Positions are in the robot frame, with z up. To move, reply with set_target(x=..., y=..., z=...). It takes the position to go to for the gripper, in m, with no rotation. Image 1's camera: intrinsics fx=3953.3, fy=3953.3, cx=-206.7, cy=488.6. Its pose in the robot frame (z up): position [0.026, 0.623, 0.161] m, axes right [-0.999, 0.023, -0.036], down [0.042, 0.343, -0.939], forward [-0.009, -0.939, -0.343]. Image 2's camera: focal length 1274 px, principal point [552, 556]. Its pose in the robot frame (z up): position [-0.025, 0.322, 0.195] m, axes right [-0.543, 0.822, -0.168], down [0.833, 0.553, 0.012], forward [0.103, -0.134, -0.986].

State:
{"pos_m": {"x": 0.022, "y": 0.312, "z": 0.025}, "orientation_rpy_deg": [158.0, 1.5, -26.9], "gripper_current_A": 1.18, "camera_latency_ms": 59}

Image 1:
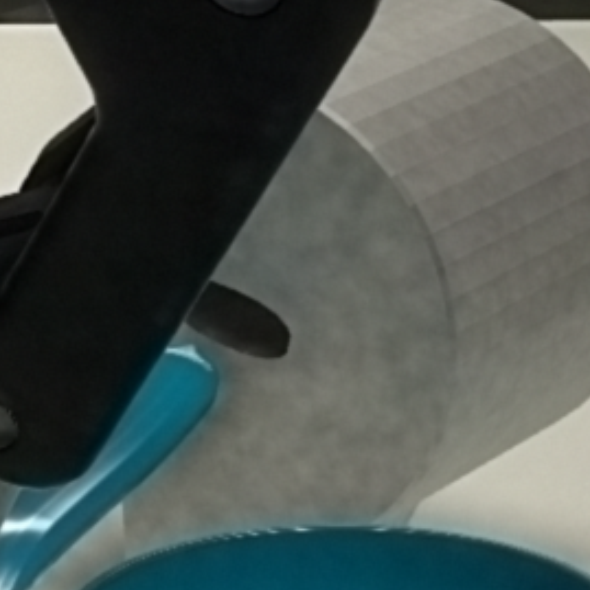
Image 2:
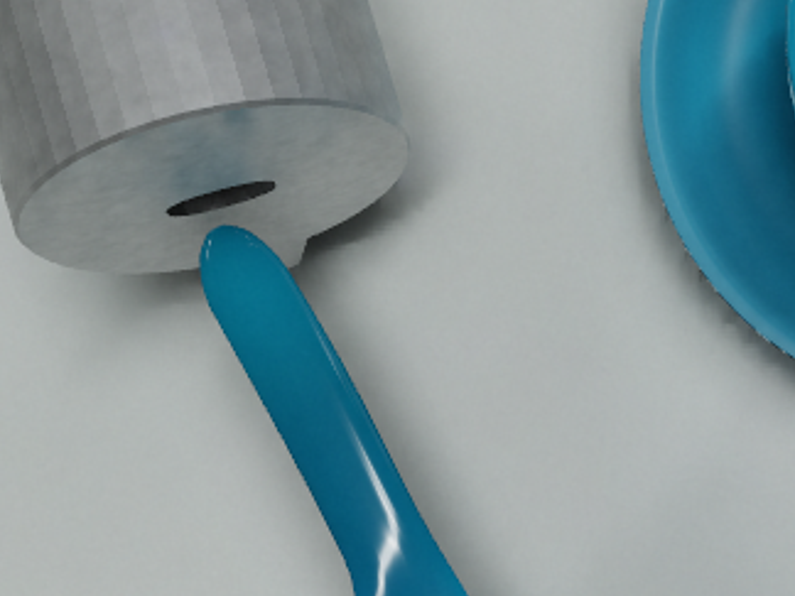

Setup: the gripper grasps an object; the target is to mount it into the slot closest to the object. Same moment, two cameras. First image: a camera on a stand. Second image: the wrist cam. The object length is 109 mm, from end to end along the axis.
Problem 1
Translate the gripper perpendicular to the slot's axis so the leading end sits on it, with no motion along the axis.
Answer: set_target(x=0.020, y=0.314, z=0.029)
